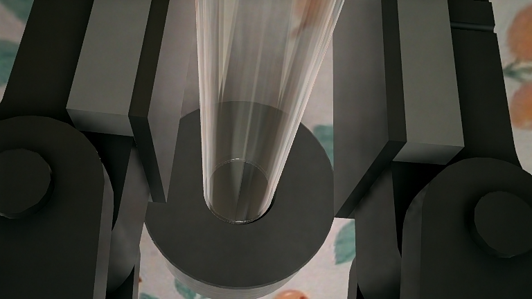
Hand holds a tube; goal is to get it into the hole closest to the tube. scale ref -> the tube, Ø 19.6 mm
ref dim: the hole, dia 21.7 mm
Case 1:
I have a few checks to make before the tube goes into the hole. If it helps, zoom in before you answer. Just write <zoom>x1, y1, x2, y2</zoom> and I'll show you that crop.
<zoom>160, 20, 400, 260</zoom>
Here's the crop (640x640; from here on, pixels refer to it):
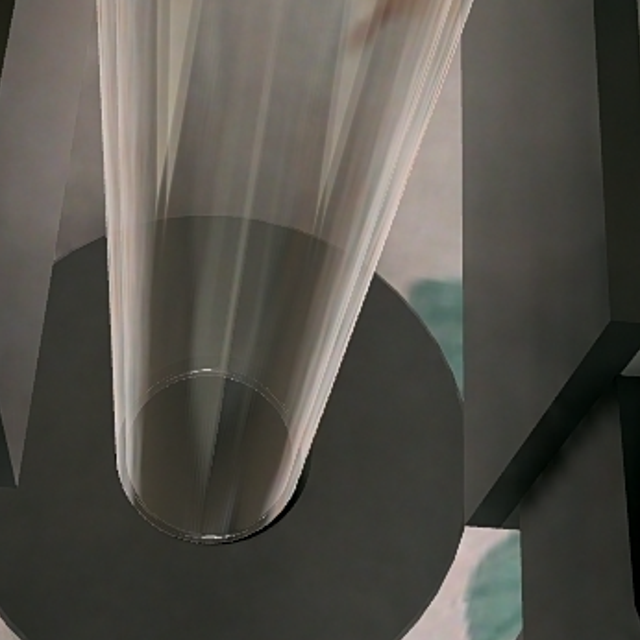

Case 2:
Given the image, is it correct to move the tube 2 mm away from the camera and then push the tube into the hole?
Yes. It's already straight, so go ahead.
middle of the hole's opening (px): (213, 447)
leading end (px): (209, 454)
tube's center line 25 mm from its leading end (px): (222, 371)
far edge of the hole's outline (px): (229, 356)
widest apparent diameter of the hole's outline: 198 px
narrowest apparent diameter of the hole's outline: 188 px
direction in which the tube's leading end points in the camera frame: [-0.09, 0.37, 0.92]
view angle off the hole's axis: 17 degrees
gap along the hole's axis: 4 mm
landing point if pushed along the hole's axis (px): (207, 465)
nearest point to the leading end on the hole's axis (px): (215, 436)
